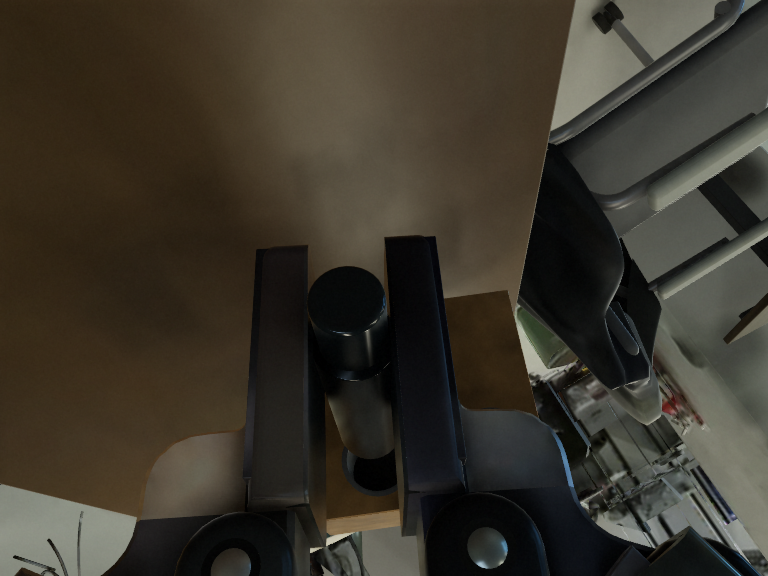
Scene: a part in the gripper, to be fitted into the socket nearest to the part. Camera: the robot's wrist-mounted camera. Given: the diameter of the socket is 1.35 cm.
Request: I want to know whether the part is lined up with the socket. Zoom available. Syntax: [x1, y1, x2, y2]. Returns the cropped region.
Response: [280, 320, 490, 530]
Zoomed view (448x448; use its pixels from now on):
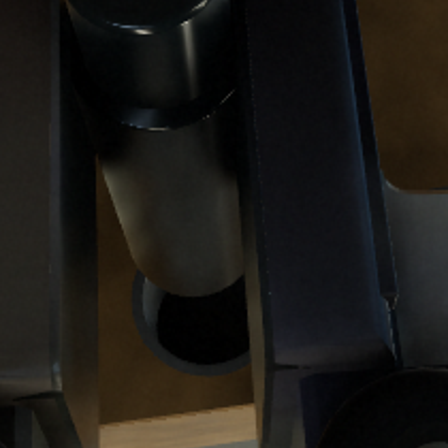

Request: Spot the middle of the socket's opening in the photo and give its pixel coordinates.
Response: (208, 296)

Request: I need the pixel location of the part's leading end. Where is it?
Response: (193, 231)

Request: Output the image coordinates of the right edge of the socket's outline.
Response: (274, 295)

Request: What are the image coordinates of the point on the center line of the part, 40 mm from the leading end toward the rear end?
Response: (160, 56)

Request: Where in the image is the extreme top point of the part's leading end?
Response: (194, 168)

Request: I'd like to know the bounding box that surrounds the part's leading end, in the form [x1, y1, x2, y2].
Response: [129, 169, 259, 297]

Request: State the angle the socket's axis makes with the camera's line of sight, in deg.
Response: 12.8 degrees

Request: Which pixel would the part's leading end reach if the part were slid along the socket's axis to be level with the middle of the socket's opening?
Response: (206, 275)

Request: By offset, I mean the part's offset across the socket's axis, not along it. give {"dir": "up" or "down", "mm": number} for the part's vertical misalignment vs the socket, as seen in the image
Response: {"dir": "up", "mm": 2}

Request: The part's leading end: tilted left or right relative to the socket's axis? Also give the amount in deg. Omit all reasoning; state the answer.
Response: left, 1.3 degrees

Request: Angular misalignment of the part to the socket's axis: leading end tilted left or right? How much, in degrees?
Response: left, 1.3 degrees

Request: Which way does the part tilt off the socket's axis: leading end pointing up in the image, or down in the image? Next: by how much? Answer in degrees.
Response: down, 1.5 degrees
